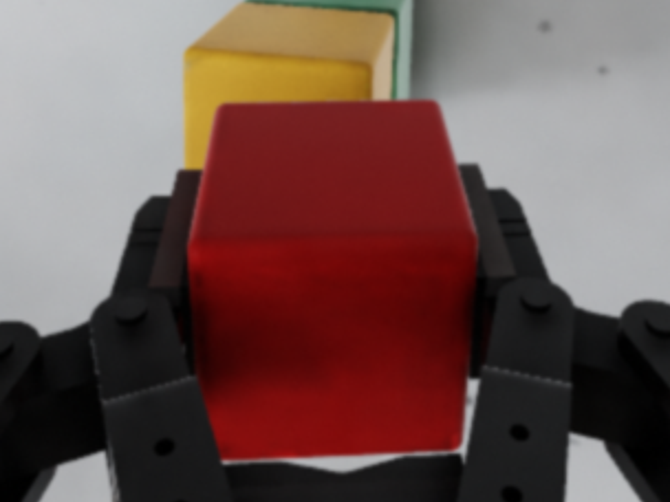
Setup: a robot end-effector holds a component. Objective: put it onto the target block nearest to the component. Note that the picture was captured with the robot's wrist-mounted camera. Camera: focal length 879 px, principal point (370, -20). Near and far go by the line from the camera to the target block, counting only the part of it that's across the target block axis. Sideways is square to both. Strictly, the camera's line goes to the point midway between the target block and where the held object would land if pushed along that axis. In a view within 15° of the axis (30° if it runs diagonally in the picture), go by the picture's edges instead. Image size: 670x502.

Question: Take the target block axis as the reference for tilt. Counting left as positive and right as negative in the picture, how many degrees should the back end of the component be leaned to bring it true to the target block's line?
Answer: 14.1°
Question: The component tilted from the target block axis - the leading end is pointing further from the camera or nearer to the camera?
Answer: Nearer
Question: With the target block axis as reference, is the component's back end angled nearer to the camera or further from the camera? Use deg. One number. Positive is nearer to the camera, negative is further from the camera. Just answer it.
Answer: -2.3
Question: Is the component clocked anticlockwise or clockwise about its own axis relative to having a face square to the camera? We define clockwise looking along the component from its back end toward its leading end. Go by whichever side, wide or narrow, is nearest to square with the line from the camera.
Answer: Clockwise
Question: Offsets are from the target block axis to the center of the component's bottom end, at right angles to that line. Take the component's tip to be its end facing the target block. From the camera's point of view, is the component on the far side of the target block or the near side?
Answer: The near side
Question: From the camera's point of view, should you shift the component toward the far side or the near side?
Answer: The far side
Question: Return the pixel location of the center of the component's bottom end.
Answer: (328, 193)
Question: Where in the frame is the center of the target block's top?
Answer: (273, 148)
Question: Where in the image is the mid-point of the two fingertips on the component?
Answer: (329, 217)
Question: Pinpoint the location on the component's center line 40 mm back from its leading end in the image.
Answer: (333, 327)
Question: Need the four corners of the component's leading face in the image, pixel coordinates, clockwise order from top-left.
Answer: (216, 99), (439, 95), (430, 277), (225, 283)
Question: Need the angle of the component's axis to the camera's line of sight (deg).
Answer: 34.9 degrees
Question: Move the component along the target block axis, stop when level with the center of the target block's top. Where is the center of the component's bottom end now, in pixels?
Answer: (346, 150)
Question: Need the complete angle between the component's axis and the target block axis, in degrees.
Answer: 14.3 degrees
